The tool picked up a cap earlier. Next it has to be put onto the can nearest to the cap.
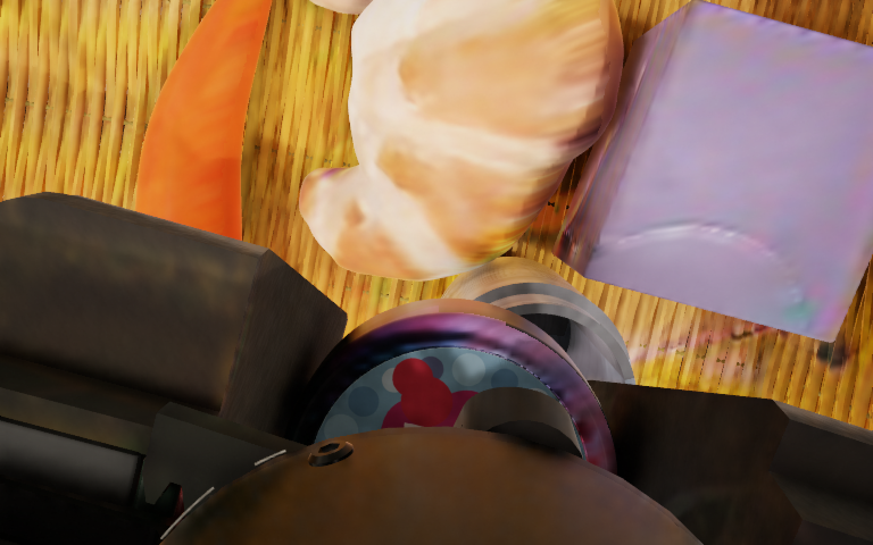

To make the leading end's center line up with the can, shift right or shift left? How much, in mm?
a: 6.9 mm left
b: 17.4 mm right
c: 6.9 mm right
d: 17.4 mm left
b
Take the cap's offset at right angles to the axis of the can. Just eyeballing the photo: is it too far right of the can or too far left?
It's too far left.
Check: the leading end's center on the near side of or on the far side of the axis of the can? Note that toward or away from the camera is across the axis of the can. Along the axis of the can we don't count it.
Near side
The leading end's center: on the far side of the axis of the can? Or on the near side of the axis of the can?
Near side
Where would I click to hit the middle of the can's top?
(537, 401)
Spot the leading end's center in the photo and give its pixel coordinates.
(447, 447)
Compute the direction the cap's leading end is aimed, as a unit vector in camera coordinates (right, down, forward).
[0.01, -0.10, 0.99]
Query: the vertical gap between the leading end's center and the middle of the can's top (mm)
31.1 mm
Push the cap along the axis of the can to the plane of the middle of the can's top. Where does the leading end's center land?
(446, 396)
